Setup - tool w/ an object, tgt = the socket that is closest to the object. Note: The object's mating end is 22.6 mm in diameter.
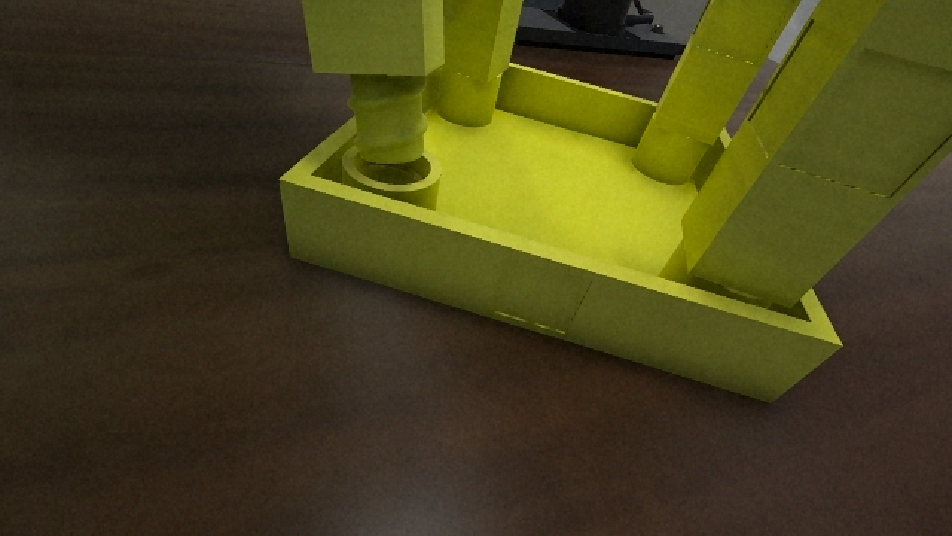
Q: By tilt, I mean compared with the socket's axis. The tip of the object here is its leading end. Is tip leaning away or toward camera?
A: toward
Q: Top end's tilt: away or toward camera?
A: away
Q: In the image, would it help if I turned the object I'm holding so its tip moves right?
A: No
